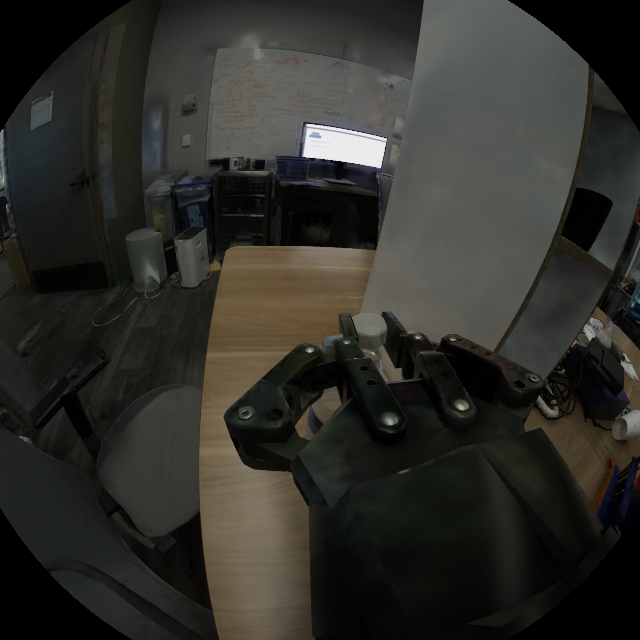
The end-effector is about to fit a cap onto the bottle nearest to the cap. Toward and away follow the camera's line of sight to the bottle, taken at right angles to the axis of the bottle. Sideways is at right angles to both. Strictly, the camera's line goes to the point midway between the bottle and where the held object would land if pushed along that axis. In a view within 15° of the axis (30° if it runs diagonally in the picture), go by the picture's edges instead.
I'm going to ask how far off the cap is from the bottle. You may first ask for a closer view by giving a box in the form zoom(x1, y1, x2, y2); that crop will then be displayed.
zoom(320, 280, 420, 380)
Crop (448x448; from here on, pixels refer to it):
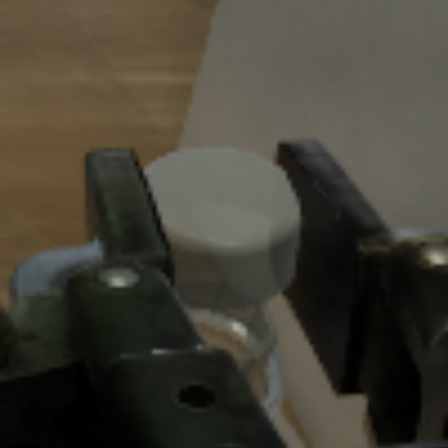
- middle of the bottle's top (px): (217, 316)
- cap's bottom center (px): (212, 254)
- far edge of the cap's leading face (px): (229, 205)
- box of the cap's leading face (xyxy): [126, 203, 297, 310]
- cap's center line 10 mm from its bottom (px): (217, 199)
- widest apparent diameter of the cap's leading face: 171 px
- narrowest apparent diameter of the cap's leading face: 106 px
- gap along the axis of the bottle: 12.1 mm
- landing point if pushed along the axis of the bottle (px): (192, 312)
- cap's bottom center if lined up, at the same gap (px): (238, 257)

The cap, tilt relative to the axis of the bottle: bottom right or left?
right

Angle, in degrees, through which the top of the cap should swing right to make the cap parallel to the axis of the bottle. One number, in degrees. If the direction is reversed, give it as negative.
10

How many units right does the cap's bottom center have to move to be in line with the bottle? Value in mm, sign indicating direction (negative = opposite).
3.8

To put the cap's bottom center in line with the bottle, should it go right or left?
right
